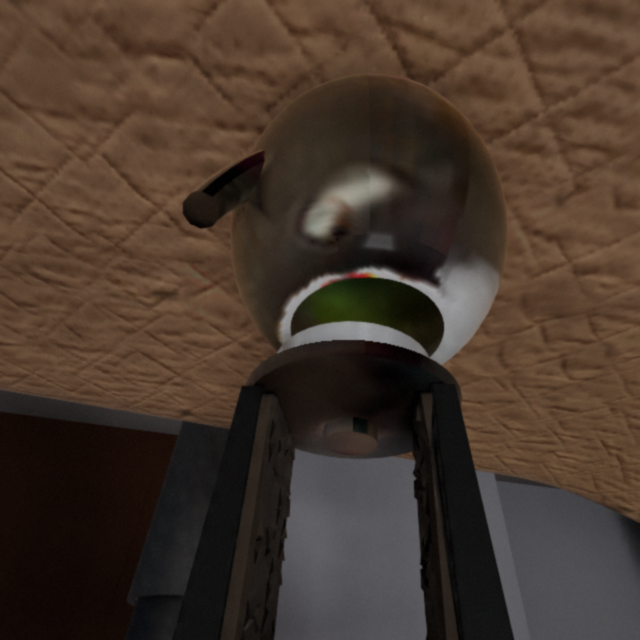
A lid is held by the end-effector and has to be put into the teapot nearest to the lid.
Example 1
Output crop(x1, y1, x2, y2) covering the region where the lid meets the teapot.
crop(200, 230, 500, 530)
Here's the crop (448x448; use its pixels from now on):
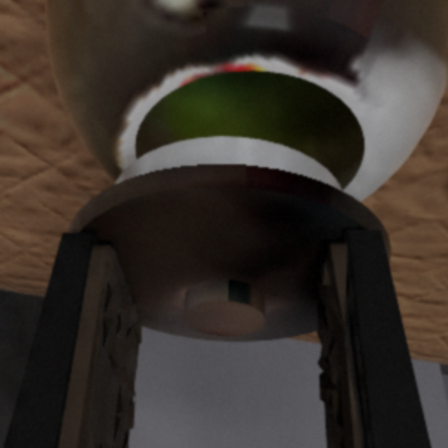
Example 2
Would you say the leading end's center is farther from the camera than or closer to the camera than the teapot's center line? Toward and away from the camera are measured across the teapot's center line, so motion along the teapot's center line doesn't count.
Closer
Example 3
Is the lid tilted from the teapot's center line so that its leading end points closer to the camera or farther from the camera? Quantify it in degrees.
3° closer
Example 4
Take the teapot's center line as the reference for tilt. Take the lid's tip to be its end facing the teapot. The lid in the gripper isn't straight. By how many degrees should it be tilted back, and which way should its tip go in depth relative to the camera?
3°, tip away from the camera
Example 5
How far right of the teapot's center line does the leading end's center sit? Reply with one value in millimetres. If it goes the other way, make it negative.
-3.5
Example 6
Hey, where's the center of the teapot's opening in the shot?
[247, 156]
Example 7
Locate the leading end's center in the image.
[226, 211]
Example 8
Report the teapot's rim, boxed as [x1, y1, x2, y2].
[134, 70, 364, 222]
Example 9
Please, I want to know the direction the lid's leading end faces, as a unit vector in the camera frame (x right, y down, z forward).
[0.07, -0.76, 0.65]
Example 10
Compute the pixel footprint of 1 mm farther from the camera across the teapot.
3.8
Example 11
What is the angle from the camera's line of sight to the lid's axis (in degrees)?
56
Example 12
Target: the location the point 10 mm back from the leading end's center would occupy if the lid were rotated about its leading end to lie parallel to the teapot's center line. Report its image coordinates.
[225, 268]
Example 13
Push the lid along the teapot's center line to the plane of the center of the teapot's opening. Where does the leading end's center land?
[227, 136]
